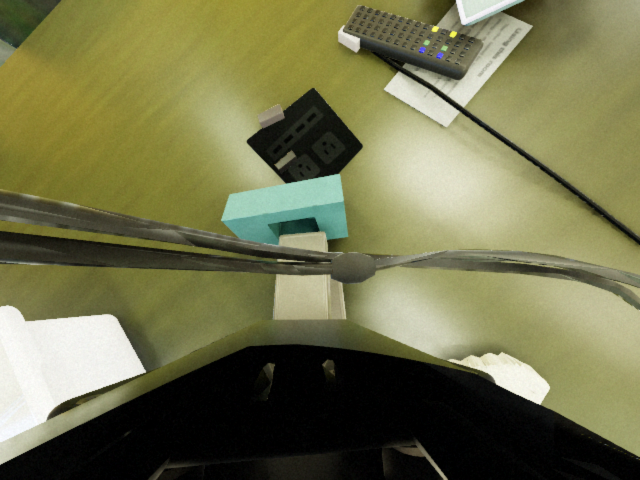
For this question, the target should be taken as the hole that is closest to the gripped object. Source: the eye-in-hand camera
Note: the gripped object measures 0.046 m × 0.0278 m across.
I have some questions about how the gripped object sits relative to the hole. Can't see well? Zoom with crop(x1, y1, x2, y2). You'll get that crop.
crop(200, 180, 380, 360)
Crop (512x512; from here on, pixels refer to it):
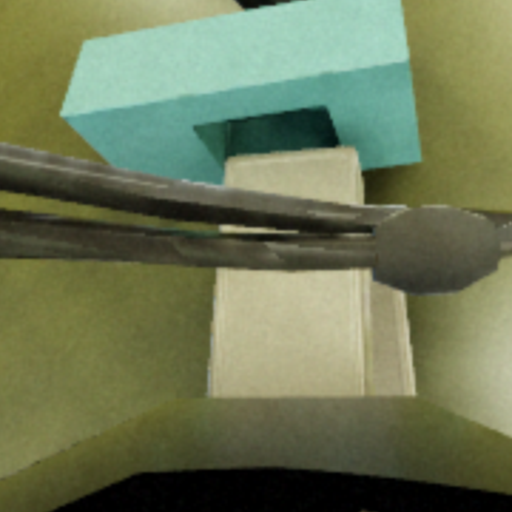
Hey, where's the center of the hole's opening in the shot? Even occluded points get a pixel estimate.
[270, 140]
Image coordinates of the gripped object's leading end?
[297, 167]
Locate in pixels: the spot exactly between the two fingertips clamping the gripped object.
[284, 490]
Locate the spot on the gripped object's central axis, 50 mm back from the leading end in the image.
[296, 305]
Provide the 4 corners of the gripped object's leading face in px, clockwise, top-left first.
[225, 155], [355, 144], [362, 179], [247, 188]
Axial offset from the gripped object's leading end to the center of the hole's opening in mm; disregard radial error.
6.9 mm
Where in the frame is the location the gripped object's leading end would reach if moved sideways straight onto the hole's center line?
[270, 156]
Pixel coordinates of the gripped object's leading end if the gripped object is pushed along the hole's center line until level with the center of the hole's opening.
[297, 152]
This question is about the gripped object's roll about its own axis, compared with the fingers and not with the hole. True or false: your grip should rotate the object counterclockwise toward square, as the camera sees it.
False
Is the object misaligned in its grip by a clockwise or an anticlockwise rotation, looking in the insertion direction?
Anticlockwise
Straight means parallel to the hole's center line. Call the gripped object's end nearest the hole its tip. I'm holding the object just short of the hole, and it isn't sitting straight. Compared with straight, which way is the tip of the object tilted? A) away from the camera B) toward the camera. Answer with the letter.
B
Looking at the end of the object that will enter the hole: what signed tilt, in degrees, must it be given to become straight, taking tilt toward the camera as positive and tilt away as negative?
-6.1°
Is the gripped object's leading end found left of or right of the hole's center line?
right
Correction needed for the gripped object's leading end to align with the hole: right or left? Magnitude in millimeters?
left, 10.0 mm
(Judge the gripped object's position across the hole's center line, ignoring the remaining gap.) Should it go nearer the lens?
Yes
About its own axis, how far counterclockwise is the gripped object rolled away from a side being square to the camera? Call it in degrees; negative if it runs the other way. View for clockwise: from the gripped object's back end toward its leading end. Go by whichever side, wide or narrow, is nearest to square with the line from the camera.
11.5
